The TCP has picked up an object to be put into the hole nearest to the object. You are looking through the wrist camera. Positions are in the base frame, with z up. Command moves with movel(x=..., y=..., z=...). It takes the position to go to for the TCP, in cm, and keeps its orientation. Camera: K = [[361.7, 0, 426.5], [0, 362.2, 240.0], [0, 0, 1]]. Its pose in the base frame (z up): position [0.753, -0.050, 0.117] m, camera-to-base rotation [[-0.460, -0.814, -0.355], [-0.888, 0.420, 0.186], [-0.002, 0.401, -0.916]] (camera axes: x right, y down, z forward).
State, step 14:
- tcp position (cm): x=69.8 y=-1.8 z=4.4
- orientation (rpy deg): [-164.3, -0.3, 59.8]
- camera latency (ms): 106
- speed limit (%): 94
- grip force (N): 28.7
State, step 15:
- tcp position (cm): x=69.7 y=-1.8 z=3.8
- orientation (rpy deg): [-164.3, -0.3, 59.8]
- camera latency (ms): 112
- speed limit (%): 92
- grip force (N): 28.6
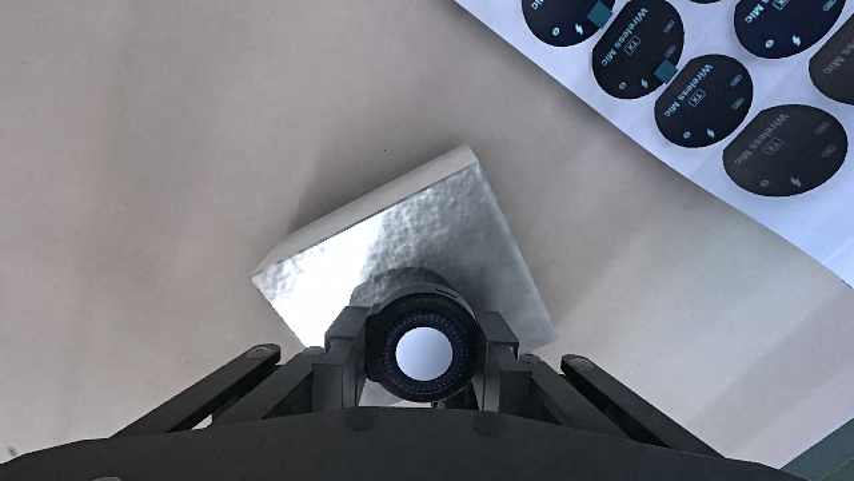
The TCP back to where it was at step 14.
movel(x=69.8, y=-1.8, z=4.4)
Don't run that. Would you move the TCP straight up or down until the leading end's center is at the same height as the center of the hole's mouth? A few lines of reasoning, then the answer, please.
Now at x=69.7 y=-1.8 z=3.8
Move by x=0.0 y=0.0 z=-0.6
x: 69.7 + 0.0 = 69.7
y: -1.8 + 0.0 = -1.8
z: 3.8 - 0.6 = 3.2
Final answer: movel(x=69.7, y=-1.8, z=3.2)
